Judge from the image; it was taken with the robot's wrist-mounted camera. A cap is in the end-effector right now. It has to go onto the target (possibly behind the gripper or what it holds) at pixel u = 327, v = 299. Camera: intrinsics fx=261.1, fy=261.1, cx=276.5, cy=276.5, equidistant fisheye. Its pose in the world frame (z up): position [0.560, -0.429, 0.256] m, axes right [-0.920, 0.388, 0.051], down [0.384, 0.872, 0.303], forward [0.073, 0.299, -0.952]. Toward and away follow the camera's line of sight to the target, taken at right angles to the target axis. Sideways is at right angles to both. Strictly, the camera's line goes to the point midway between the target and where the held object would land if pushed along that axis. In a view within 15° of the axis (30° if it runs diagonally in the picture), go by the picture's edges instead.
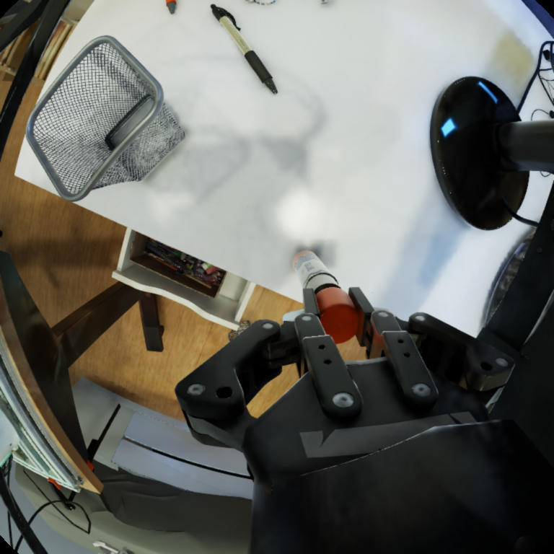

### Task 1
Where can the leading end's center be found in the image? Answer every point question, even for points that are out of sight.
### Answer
[331, 306]
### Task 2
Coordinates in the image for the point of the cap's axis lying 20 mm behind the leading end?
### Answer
[336, 321]
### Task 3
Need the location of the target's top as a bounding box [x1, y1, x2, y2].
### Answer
[310, 283, 344, 315]
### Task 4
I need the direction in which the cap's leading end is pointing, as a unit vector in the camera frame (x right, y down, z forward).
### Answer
[0.02, -0.34, 0.94]
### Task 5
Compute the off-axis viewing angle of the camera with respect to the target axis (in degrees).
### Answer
27°
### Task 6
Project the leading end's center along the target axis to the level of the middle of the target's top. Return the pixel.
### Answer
[328, 301]
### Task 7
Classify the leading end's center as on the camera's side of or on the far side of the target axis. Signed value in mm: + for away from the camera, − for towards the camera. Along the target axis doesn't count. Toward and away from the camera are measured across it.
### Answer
1.5
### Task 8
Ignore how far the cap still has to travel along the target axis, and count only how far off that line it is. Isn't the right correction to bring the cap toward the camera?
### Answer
Yes
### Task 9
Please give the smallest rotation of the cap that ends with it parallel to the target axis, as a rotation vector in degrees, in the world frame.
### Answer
[1, -5, 0]
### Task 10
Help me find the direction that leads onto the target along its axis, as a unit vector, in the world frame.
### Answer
[0.00, 0.00, -1.00]
